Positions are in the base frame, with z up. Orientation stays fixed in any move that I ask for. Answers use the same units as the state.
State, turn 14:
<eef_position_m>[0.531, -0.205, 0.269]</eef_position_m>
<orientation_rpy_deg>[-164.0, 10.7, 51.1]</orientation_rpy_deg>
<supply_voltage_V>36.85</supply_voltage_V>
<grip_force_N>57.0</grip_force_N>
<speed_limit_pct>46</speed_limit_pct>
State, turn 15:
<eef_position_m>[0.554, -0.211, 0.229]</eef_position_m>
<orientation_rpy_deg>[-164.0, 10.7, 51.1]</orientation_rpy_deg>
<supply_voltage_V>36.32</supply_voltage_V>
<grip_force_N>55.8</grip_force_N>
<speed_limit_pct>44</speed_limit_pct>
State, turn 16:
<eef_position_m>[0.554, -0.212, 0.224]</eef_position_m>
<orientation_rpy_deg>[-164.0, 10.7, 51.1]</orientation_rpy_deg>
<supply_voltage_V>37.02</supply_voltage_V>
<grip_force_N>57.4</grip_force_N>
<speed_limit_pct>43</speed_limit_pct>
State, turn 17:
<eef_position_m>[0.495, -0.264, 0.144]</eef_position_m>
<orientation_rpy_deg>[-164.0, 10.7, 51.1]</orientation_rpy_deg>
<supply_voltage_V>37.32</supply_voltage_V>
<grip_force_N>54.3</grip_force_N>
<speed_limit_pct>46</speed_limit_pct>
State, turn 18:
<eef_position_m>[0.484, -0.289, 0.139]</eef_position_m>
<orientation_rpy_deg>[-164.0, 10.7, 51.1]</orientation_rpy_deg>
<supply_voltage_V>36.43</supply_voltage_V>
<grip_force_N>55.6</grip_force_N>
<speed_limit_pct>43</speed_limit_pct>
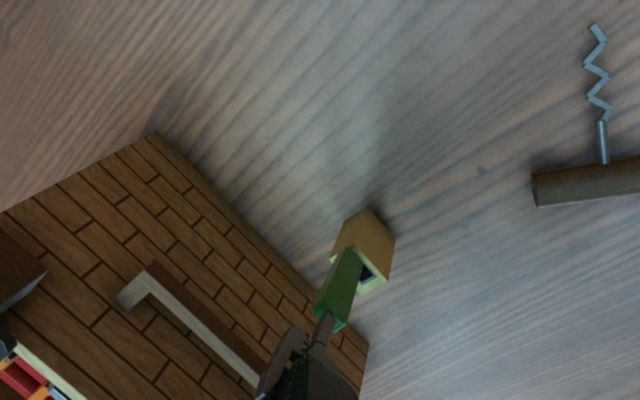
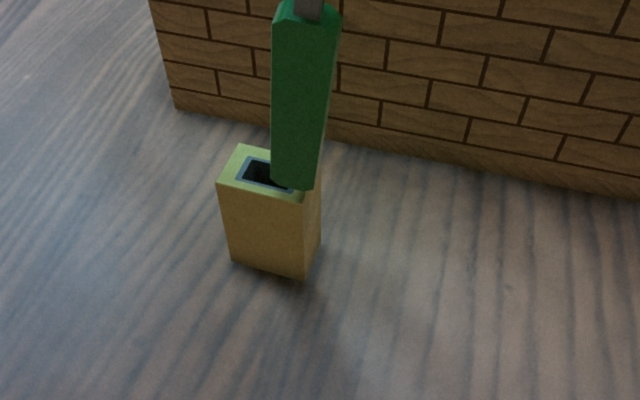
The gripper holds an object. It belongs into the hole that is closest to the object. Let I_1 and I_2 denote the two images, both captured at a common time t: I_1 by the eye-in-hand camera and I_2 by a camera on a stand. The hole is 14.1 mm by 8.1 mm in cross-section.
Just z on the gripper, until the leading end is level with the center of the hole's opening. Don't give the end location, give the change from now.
[0.000, 0.000, -0.005]
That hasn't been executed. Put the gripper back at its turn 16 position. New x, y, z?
[0.554, -0.212, 0.224]
